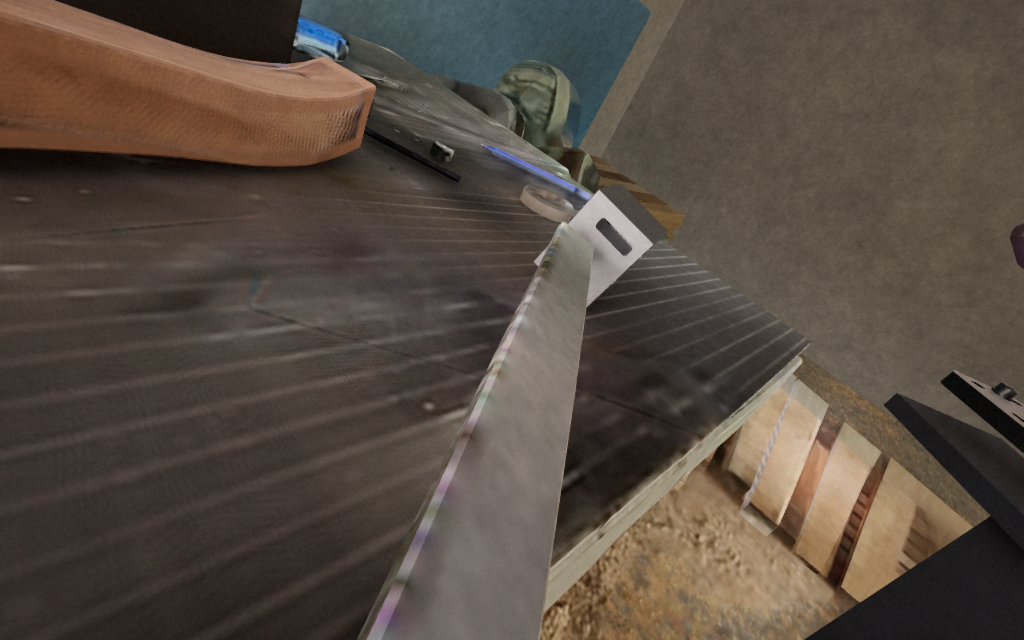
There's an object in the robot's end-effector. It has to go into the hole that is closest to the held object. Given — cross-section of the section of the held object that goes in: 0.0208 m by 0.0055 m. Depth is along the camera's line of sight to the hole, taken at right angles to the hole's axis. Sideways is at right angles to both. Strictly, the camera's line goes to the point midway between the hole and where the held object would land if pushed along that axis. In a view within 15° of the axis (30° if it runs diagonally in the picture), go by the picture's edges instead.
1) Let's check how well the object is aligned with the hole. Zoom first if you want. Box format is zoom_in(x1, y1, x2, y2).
zoom_in(420, 130, 660, 370)
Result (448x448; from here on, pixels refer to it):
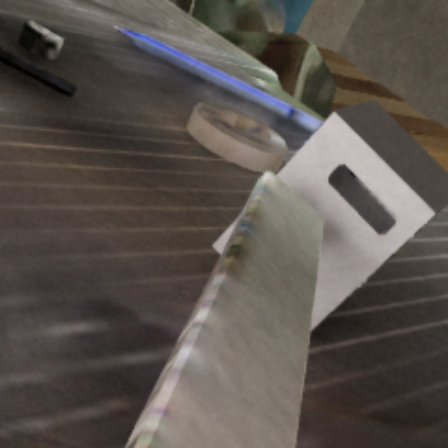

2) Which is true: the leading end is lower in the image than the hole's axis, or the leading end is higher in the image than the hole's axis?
higher

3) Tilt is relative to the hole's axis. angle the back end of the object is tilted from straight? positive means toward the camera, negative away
+10°

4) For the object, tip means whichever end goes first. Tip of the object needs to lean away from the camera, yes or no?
No

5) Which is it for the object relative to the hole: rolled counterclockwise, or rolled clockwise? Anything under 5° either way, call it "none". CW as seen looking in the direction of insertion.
none

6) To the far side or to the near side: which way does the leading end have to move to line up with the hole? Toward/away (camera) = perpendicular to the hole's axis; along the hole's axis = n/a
near side

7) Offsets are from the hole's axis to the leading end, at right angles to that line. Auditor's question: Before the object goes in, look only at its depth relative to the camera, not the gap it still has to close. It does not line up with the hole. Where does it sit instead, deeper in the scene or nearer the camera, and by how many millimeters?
Deeper in the scene, 12.9 mm
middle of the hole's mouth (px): [361, 199]
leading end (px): [291, 200]
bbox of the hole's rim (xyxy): [328, 164, 395, 234]
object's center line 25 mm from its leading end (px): [284, 225]
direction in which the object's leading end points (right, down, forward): [0.18, -0.39, 0.90]
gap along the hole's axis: 12.6 mm
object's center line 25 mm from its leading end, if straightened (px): [258, 216]
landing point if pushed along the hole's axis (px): [306, 193]
